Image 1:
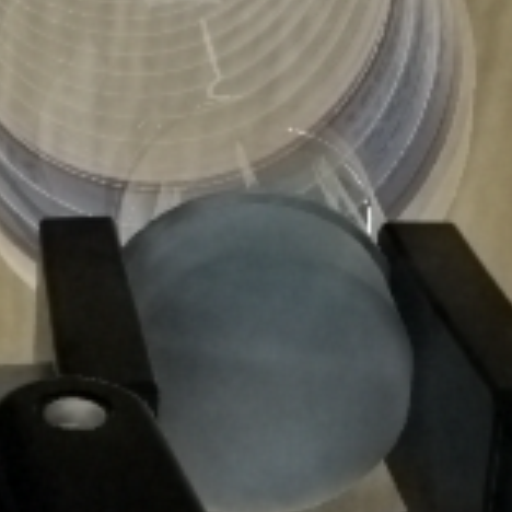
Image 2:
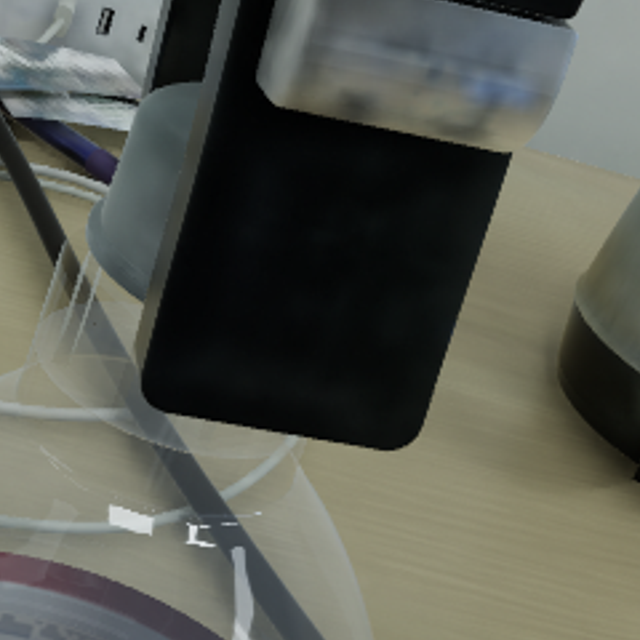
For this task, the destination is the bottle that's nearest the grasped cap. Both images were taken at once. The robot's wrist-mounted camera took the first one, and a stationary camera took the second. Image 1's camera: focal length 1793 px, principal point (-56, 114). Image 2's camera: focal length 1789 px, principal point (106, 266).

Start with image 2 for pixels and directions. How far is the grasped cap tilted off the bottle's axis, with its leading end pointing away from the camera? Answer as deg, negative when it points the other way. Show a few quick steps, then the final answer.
Leading end at (252, 278)
10 mm back along its center line: (290, 171)
If it were straight, that would be at (291, 171)
The difference has a component of 0.5 px further from the camera
At about 4.05 px/mm, that's 0.5 / 4.05 = 0.1 mm
Its back end leans asin(0.1 / 10) = 1° that way, so its leading end points nearer to the camera
Answer: -1
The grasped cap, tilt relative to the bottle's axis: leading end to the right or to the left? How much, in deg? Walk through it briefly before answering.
Leading end at (252, 278)
10 mm back along its center line: (290, 171)
If it were straight, that would be at (291, 171)
The difference has a component of 0.4 px to the left
At about 12.37 px/mm, that's 0.4 / 12.37 = 0.0 mm
Its back end leans asin(0.0 / 10) = 0° that way
Answer: 0 degrees
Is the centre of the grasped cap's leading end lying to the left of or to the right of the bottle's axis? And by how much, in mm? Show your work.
Leading end at (252, 278), bottle at (204, 288)
Gap along the axis ≈ 3.0 mm
Pushed straight on, it lands at (241, 310)
Its miss has a component of 42.2 px to the right
Scale that way ≈ 11.87 px/mm
Offset = 42.2 / 11.87 = 3.6 mm
Answer: 3.6 mm right
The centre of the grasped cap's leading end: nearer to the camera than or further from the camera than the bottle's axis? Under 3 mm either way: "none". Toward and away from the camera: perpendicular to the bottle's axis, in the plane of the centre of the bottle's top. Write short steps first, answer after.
Image 2: leading end at (252, 278), bottle at (204, 288)
Image 1: leading end at (243, 326), bottle at (266, 282)
Let g be the gap along the axis, d the offset away from image 2's camera, and s the offset to the right in image 2
s ≈ 3.6 mm
In image 2 it looks 2.1 mm out along the axis: 0.92 g + 0.4 d - 0.01 s = 2.1
In image 1 it looks -3.3 mm across the axis (right is positive): 0.83 d - 0.56 s = -3.3
Solving: g = 3.0 mm, d = -1.5 mm
Answer: none
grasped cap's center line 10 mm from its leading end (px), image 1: (261, 382)
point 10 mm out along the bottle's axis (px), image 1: (284, 335)
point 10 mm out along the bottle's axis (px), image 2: (240, 184)
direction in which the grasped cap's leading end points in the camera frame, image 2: [-0.28, 0.88, 0.39]
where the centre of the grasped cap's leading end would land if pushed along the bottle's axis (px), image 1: (239, 310)
